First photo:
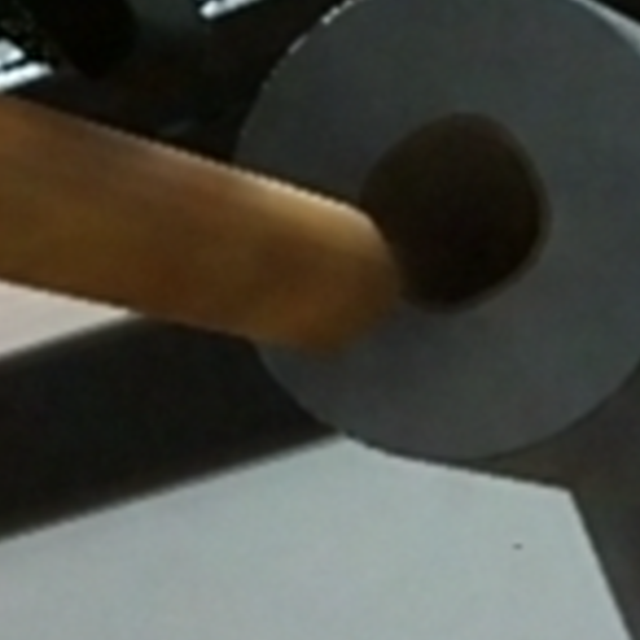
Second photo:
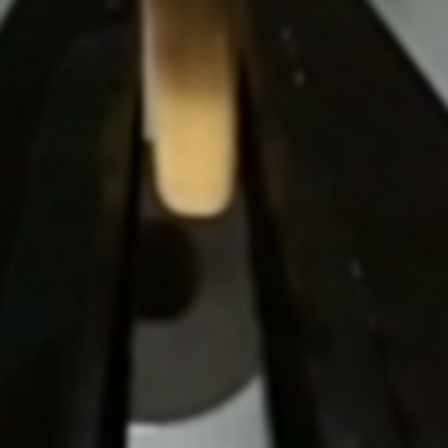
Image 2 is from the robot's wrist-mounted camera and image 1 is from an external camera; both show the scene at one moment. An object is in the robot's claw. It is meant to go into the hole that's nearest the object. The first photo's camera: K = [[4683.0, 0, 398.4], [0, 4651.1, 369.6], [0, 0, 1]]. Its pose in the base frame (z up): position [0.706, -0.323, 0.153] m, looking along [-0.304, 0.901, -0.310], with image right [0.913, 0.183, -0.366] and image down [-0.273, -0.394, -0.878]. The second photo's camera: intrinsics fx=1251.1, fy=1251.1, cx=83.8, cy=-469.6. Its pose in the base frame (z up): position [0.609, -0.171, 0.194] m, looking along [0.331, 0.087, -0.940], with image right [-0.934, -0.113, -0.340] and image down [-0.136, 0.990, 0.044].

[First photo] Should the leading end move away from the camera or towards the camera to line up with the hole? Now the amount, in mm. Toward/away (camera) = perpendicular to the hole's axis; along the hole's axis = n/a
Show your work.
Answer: The first photo: leading end at [340, 282], hole at [454, 213]
The second photo: leading end at [195, 181], hole at [149, 269]
Let g be the gap along the axis, d the offset away from the first photo's camera, and s the offset downward in the first photo
s ≈ 5.4 mm
In the first photo it looks 4.4 mm out along the axis: 0.35 g + 0.94 d - 0.03 s = 4.4
In the second photo it looks 6.8 mm out along the axis: 0.45 g - 0.74 d + 0.5 s = 6.8
Solving: g = 10.6 mm, d = 0.9 mm
=> towards, 0.9 mm

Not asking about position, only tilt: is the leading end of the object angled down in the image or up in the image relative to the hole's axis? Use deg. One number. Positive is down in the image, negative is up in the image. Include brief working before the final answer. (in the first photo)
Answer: Leading end at [340, 282]
30 mm back along its center line: [110, 219]
If it were straight, that would be at [114, 216]
The difference has a component of 4.3 px down in the image
At about 21.42 px/mm, that's 4.3 / 21.42 = 0.2 mm
Its rear end leans asin(0.2 / 30) = 0° that way
=> 0

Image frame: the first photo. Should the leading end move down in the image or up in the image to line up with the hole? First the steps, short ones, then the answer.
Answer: Leading end at [340, 282], hole at [454, 213]
Gap along the axis ≈ 10.6 mm
Pushed straight in, it lands at [408, 301]
Its miss has a component of 98.0 px down in the image
Scale that way ≈ 18.25 px/mm
Offset = 98.0 / 18.25 = 5.4 mm
=> up
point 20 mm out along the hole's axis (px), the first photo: [324, 167]
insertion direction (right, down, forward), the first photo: [0.34, 0.08, 0.94]
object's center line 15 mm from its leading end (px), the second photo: [193, 85]
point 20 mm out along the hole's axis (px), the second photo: [140, 151]
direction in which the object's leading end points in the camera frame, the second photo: [0.06, 0.84, 0.54]
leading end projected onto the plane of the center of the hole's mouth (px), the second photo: [197, 242]
